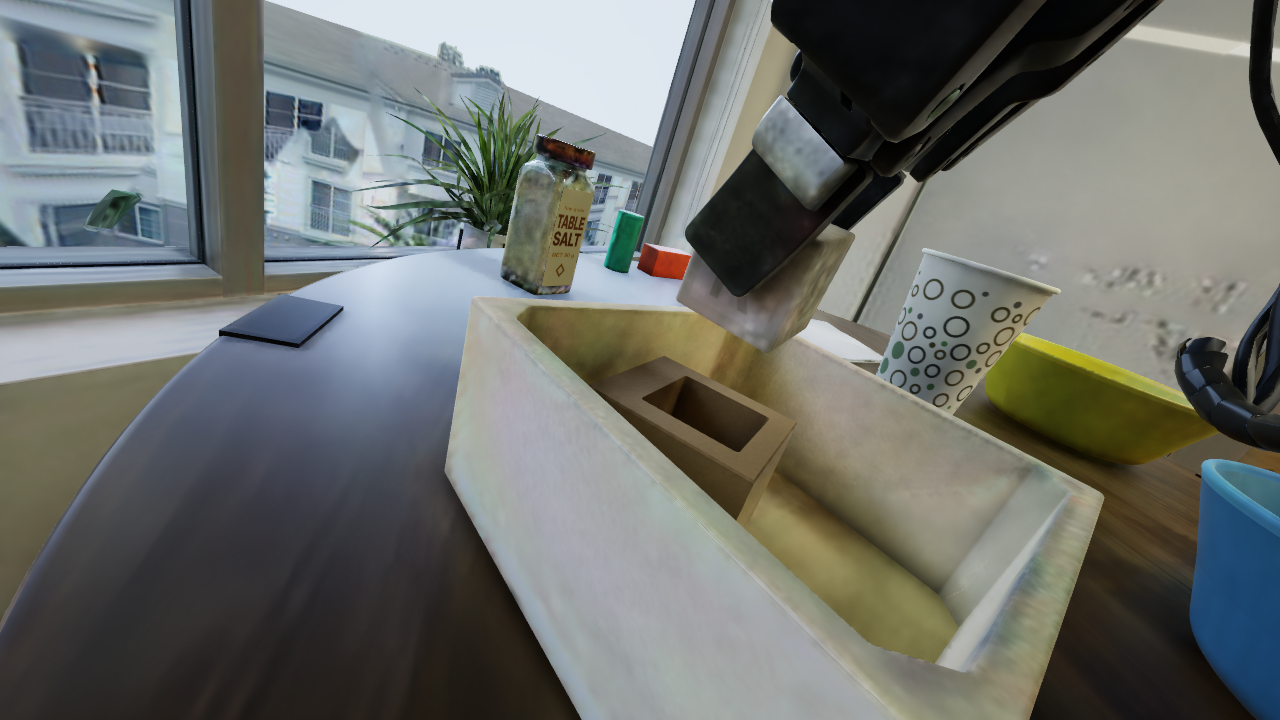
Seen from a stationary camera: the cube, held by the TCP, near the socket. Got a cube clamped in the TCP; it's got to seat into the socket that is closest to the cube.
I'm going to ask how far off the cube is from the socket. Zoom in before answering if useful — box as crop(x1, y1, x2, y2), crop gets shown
crop(610, 250, 880, 520)
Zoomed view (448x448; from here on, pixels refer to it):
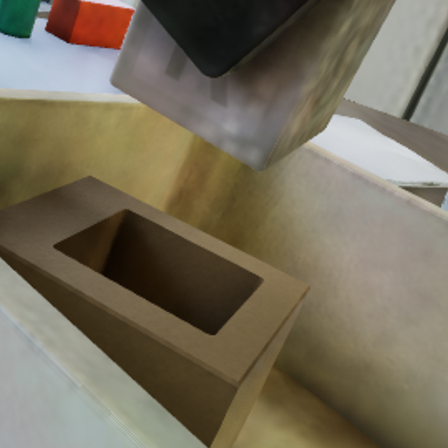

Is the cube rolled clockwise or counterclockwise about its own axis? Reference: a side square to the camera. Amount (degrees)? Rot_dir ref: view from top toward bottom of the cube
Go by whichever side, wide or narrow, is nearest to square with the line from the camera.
clockwise, 17.4 degrees

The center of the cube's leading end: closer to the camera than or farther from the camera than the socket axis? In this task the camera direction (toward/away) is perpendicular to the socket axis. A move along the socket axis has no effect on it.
farther

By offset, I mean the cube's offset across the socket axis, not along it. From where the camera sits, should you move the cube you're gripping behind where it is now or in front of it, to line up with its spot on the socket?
In front

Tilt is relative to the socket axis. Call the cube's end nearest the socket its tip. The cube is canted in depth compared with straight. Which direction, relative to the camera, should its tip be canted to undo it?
Toward the camera

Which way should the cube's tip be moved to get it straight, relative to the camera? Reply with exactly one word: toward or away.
toward

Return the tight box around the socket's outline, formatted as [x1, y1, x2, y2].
[50, 208, 265, 337]

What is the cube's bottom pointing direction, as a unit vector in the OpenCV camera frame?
[-0.28, 0.81, 0.51]

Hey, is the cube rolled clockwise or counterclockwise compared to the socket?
clockwise

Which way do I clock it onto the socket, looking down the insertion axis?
Counterclockwise

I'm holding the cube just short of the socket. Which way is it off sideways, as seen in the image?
Left.

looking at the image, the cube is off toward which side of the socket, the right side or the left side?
the left side

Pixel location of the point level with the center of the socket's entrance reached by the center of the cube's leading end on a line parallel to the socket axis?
(159, 259)

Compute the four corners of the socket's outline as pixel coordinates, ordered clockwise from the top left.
(50, 246), (126, 208), (265, 279), (213, 337)

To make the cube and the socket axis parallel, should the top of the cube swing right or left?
left

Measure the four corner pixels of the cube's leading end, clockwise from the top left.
(104, 84), (187, 57), (324, 132), (261, 176)

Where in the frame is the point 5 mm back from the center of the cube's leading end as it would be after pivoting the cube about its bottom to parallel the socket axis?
(230, 82)

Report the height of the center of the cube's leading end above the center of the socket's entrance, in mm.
30.5 mm

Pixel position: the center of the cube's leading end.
(219, 109)

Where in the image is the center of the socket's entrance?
(163, 263)
